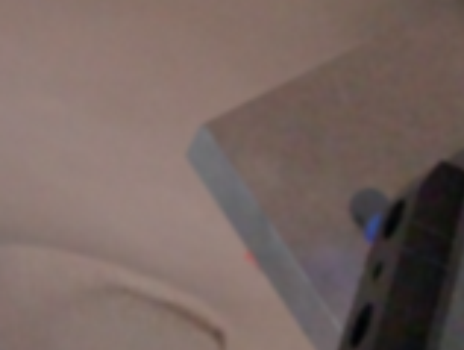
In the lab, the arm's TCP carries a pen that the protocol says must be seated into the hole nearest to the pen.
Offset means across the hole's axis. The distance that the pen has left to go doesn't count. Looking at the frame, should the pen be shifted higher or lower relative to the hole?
Higher
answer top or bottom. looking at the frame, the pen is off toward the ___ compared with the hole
bottom
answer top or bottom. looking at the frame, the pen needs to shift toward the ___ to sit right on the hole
top
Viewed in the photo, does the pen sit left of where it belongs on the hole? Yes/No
Yes
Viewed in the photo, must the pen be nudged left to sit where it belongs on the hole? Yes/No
No
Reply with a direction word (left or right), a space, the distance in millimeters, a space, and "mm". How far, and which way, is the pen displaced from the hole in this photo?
left 2.3 mm
